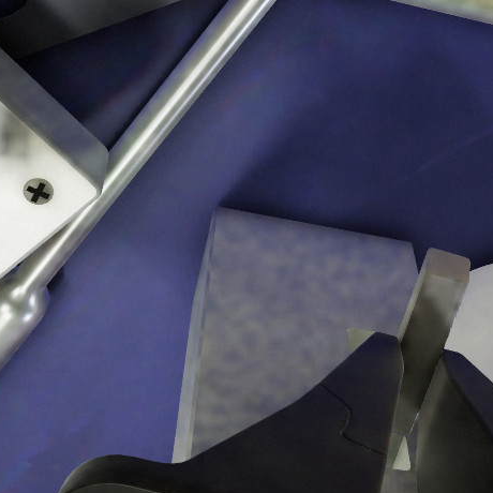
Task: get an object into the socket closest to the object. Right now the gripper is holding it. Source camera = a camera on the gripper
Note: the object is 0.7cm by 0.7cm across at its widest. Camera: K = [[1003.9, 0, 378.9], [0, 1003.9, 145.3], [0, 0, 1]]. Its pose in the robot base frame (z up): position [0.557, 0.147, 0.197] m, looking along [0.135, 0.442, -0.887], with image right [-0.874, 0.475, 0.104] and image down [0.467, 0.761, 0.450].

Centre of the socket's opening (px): [383, 449]
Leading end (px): [392, 416]
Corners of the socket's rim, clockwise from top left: [357, 427], [405, 434], [411, 471], [360, 464]
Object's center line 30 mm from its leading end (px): [443, 279]
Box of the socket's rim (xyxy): [357, 427, 411, 471]
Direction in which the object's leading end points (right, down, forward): [-0.26, 0.84, 0.48]
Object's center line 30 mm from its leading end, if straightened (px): [442, 271]
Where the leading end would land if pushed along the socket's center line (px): [386, 433]
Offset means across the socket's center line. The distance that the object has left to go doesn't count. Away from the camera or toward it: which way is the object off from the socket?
away
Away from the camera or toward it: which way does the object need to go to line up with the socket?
toward
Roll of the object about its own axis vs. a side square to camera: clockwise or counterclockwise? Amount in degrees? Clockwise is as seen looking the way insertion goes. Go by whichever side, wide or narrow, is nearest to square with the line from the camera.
Counterclockwise, 9 deg
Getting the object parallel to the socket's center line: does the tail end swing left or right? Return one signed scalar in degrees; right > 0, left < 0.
-1
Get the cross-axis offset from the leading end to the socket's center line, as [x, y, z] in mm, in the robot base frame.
[0.7, -0.6, 4.0]
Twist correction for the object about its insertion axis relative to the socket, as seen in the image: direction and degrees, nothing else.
counterclockwise 11°
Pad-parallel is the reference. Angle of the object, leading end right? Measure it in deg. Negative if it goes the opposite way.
0
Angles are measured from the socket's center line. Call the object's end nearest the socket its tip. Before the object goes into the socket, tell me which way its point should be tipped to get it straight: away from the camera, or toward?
Toward
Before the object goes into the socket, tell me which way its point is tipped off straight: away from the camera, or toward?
Away
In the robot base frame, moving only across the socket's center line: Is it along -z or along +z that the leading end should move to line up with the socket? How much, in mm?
+z, 4 mm
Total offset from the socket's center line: 4 mm
